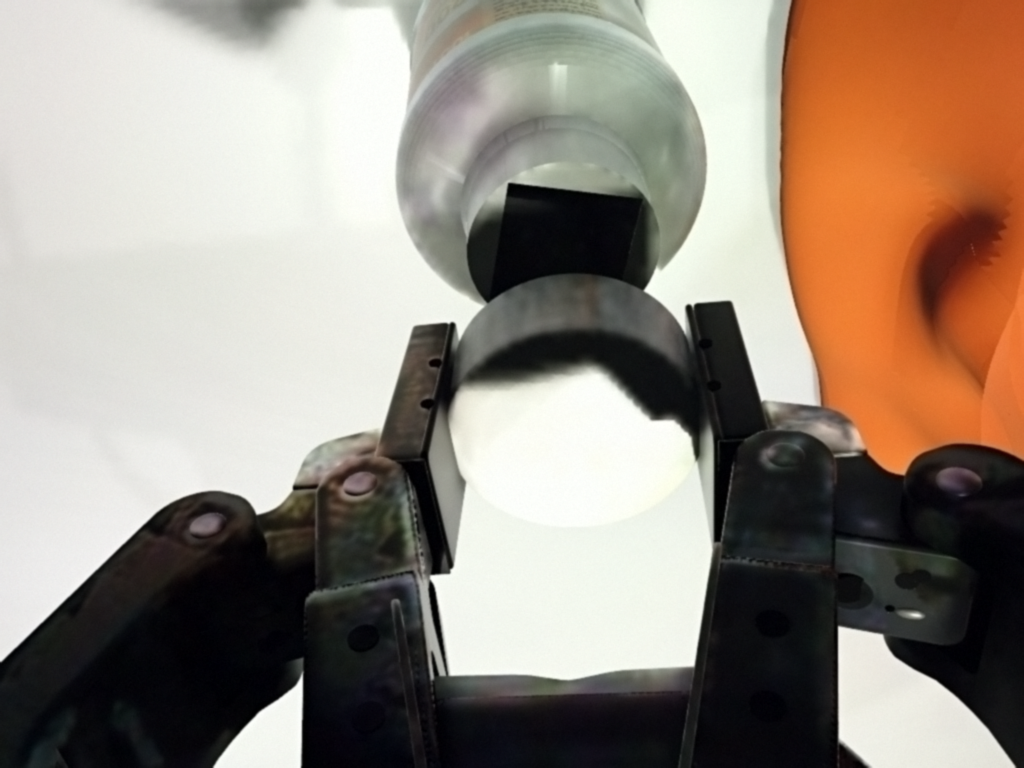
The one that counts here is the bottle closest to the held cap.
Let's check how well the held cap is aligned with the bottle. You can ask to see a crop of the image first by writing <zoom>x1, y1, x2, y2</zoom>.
<zoom>280, 30, 800, 550</zoom>
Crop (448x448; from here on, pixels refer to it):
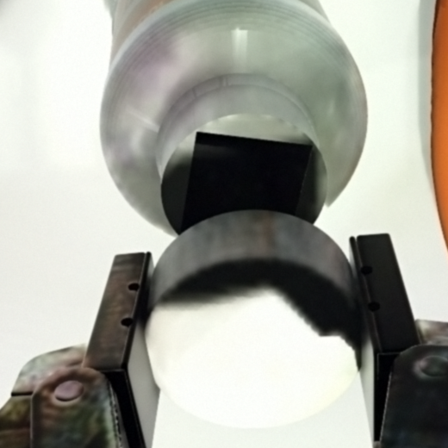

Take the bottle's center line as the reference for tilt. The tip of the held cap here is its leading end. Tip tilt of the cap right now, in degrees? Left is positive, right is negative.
-4.0°

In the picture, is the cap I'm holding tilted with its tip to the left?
No

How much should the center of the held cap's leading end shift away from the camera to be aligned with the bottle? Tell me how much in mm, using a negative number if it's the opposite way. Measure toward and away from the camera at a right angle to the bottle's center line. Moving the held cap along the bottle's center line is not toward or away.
-19

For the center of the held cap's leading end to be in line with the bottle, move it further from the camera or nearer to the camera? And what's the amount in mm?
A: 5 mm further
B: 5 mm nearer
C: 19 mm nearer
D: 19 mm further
C

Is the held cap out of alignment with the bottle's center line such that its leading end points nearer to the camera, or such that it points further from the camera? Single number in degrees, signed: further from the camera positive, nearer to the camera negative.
+1.4

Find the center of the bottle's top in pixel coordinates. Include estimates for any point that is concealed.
(244, 191)

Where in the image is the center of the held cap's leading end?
(251, 299)

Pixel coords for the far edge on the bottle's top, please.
(255, 260)

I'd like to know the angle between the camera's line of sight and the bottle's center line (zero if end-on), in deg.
30.1°

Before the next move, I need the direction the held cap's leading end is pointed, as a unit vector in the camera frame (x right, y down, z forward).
[0.03, -0.60, 0.80]

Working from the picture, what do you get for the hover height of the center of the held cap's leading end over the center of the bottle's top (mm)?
8 mm

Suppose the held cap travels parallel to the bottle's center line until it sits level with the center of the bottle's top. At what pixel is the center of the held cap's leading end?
(247, 274)

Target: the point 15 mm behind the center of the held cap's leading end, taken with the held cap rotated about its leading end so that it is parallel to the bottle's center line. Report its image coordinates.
(260, 350)
